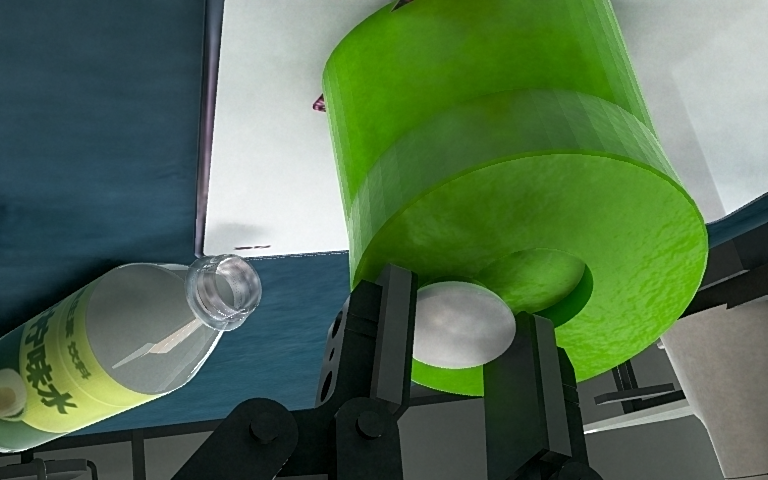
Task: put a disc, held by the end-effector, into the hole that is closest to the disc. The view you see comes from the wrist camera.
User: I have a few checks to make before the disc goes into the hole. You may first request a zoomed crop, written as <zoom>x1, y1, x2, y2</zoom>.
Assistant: <zoom>230, 50, 660, 480</zoom>
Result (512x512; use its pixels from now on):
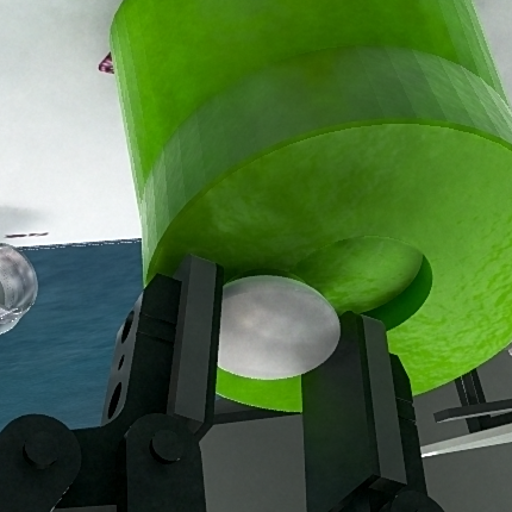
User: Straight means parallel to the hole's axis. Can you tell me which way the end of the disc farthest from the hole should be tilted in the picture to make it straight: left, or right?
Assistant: Right
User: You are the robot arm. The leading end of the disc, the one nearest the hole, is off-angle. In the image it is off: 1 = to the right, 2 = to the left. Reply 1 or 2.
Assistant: 1
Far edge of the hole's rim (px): (363, 339)
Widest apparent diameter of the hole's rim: 157 px
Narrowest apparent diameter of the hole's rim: 101 px
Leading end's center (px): (266, 301)
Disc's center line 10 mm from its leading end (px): (266, 340)
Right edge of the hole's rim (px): (432, 274)
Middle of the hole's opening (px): (355, 292)
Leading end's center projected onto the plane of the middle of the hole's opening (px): (264, 294)
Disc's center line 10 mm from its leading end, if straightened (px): (273, 340)
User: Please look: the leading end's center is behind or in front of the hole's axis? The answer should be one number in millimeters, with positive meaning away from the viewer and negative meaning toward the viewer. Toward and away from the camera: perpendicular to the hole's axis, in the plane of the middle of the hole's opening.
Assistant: -5.4
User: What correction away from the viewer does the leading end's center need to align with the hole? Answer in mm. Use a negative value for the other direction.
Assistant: 5.4
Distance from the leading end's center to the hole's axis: 18.7 mm
